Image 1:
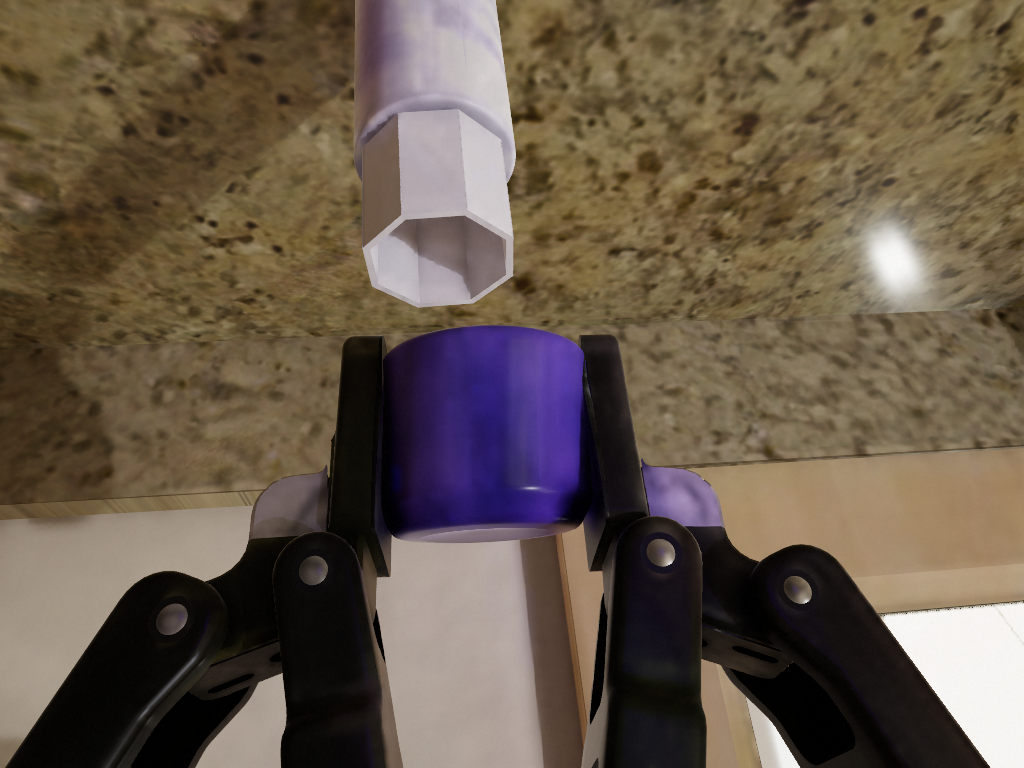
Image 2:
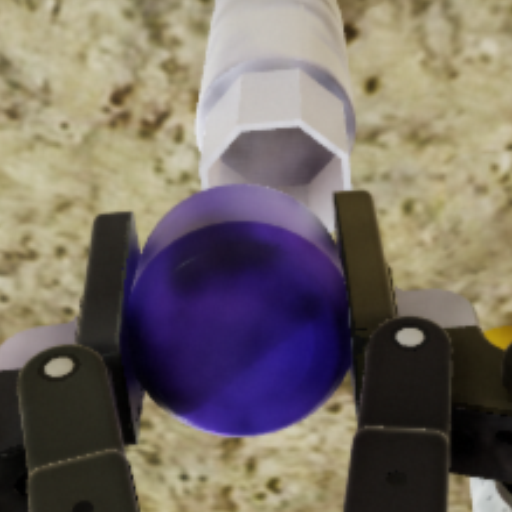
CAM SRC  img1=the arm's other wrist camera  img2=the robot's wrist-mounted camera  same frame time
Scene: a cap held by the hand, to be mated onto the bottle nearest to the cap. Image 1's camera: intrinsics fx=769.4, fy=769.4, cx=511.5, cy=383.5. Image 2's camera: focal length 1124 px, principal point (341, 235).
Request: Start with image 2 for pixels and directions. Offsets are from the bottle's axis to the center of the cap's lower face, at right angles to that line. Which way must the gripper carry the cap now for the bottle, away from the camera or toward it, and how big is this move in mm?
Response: Toward the camera, 5 mm.
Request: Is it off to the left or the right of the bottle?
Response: left
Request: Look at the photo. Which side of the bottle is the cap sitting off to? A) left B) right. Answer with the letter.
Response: A
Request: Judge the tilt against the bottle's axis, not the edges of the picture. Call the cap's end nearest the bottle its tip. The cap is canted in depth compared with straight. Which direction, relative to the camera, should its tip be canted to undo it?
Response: Toward the camera
